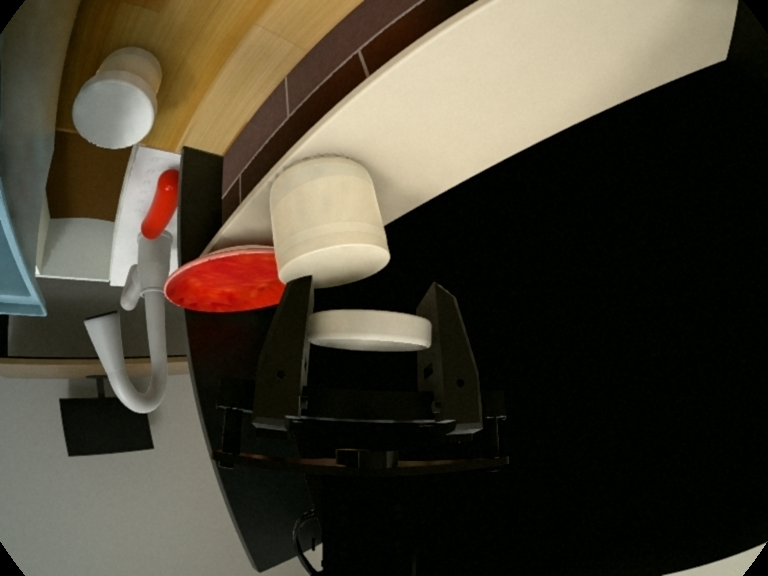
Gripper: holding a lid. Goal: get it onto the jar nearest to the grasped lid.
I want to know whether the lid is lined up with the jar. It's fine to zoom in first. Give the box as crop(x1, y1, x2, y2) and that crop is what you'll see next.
crop(170, 110, 460, 400)
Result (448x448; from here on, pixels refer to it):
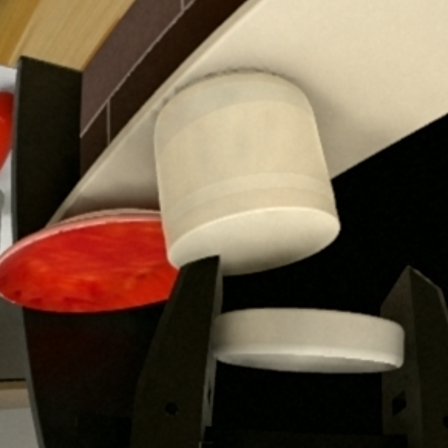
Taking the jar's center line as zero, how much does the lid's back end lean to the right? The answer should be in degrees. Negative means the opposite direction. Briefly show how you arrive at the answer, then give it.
Leading end at (308, 328)
10 mm back along its center line: (306, 370)
If it were straight, that would be at (317, 369)
The difference has a component of 11.1 px to the left
At about 4.27 px/mm, that's 11.1 / 4.27 = 2.6 mm
Its back end leans asin(2.6 / 10) = 15° that way, so its leading end points to the right
So: -15
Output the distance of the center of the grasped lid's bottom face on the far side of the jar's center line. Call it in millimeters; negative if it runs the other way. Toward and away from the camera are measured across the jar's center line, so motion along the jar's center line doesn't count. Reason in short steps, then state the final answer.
Leading end at (308, 328), jar at (254, 247)
Gap along the axis ≈ 18.5 mm
Pushed straight on, it lands at (292, 255)
Its miss has a component of 15.1 px further from the camera
Scale that way ≈ 1.34 px/mm
Offset = 15.1 / 1.34 = 11.3 mm
So: 11.3
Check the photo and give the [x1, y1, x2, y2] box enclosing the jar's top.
[168, 209, 340, 276]
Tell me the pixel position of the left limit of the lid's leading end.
(215, 322)
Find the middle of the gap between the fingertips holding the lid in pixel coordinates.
(309, 280)
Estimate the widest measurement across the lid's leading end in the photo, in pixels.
190
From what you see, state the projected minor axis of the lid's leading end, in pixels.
32
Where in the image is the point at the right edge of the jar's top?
(340, 230)
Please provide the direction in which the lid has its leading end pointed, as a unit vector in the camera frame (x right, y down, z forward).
[0.04, -0.96, 0.27]
